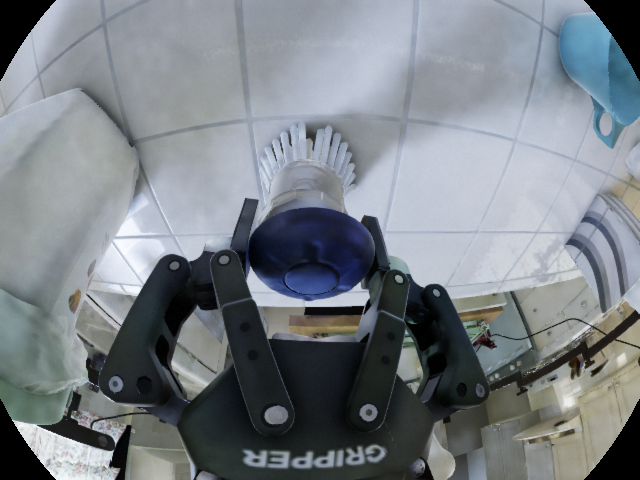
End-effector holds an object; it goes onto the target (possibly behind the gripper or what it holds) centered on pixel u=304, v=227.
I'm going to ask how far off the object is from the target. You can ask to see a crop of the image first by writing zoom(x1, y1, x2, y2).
zoom(200, 100, 410, 310)
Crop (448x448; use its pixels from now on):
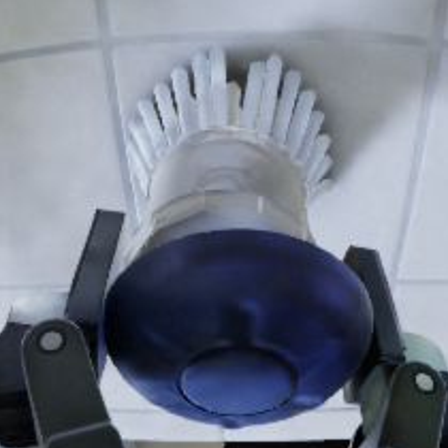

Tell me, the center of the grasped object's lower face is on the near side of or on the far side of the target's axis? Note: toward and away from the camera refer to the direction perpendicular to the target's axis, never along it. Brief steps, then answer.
Leading end at [237, 332], target at [223, 271]
Gap along the axis ≈ 28.5 mm
Pushed straight on, it lands at [239, 249]
Its miss has a component of 22.0 px to the near side
Scale that way ≈ 2.89 px/mm
Offset = 22.0 / 2.89 = 7.6 mm
Answer: near side
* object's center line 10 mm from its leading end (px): [237, 369]
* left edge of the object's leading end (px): [104, 329]
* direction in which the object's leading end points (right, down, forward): [-0.03, -0.71, 0.70]
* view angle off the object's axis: 49°
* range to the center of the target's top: 14.0 cm
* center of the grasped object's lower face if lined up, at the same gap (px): [219, 354]
